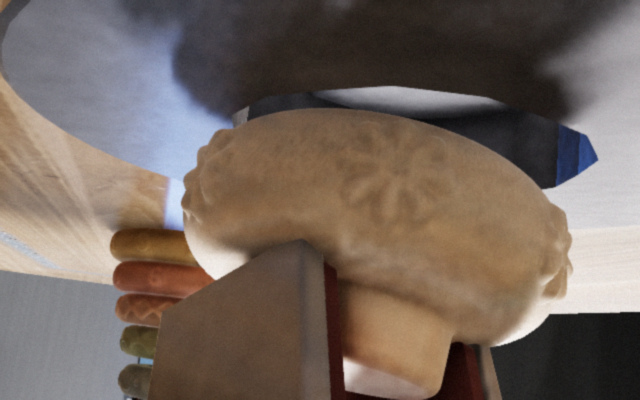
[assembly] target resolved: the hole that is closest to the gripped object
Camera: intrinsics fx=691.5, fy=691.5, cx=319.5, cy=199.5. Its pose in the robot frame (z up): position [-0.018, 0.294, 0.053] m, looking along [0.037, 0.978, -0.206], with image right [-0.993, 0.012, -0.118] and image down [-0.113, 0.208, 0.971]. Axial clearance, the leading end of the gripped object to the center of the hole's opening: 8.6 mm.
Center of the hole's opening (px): [406, 154]
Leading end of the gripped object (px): [380, 188]
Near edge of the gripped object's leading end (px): [390, 103]
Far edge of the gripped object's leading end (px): [374, 243]
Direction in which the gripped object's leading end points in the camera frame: [0.23, -0.90, 0.38]
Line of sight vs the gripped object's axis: 65.6°
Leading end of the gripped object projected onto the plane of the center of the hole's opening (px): [386, 131]
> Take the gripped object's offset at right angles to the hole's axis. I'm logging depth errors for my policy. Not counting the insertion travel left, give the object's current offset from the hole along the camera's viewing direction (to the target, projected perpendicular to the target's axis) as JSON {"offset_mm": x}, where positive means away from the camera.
{"offset_mm": -10.8}
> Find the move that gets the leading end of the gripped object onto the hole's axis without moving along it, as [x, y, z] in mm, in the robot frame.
[-4.0, 10.6, 0.0]
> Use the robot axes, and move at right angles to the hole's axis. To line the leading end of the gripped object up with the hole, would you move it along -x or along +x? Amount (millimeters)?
-x, 4.0 mm
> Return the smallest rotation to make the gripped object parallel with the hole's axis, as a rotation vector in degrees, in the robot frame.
[-11, -7, 0]
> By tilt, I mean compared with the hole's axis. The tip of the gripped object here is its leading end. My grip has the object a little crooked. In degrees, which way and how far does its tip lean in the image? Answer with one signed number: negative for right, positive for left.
-5.8°
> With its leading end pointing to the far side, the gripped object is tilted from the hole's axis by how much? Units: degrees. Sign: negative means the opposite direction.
11.3
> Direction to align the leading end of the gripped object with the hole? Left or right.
Right
